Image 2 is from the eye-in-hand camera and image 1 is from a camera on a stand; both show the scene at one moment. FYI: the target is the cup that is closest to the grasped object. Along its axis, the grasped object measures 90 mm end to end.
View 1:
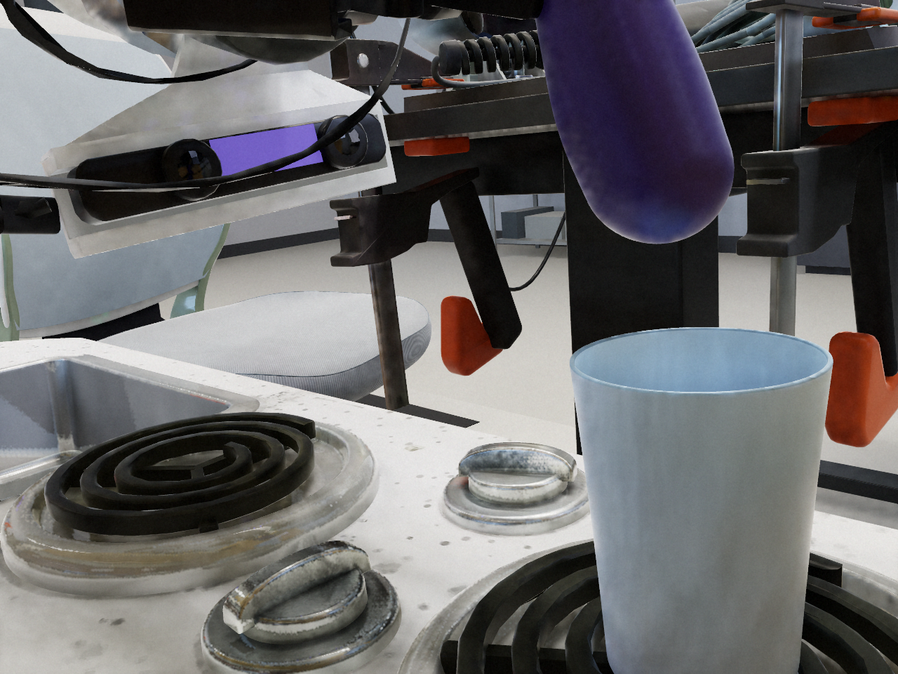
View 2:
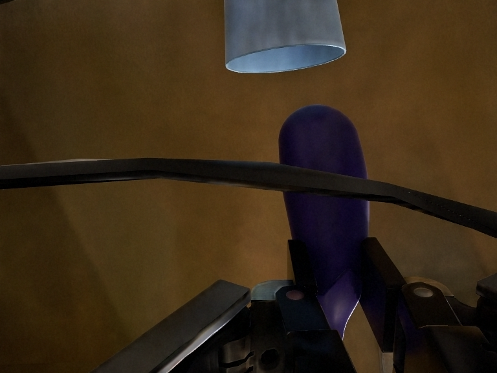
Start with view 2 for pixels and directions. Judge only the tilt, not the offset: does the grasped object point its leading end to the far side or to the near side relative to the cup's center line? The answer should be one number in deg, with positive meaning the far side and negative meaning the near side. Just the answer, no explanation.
21

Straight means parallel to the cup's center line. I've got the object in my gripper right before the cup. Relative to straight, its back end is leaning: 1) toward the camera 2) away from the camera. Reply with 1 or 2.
1
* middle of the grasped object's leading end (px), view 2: [312, 108]
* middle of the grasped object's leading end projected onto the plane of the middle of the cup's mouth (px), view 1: [683, 340]

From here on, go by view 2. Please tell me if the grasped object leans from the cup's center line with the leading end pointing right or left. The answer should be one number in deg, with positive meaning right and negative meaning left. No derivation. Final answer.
-1

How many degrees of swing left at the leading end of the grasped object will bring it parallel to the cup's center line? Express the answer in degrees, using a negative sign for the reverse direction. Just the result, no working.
-1
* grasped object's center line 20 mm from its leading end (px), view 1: [650, 146]
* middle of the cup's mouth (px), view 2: [285, 60]
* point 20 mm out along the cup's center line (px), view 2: [290, 110]
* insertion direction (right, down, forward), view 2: [-0.11, -0.99, -0.05]
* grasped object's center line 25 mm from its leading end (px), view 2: [320, 168]

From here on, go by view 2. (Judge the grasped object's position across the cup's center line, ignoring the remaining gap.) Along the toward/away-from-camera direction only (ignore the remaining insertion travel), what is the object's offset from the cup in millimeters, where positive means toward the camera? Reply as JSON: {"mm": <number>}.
{"mm": 8.0}

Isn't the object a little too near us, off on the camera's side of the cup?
Yes
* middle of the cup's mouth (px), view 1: [695, 355]
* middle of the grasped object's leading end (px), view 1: [681, 239]
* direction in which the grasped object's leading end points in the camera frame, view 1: [0.30, 0.95, -0.05]
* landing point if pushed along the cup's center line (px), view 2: [307, 53]
